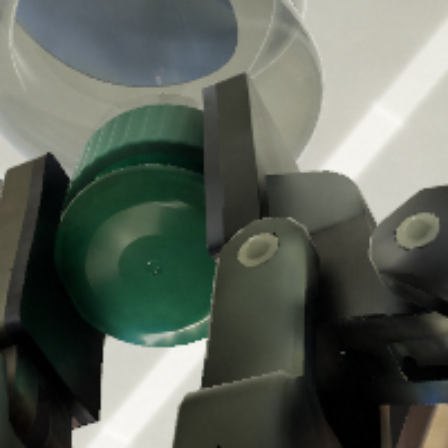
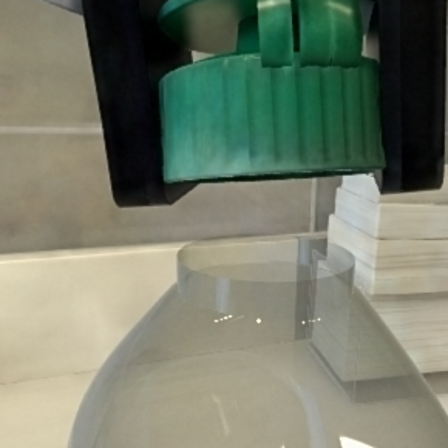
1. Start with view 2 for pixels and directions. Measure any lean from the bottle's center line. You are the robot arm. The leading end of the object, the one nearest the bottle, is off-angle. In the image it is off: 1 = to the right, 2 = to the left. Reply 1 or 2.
1

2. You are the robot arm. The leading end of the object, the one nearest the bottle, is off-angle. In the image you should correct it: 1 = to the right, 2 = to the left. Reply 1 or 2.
2

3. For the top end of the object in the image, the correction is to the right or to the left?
right

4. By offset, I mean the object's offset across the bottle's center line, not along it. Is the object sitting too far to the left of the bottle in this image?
No

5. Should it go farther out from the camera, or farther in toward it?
Farther in toward the camera, 1.5 mm.

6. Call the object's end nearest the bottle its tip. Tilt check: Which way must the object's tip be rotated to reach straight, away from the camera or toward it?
The tip must be rotated 9° away from the camera.
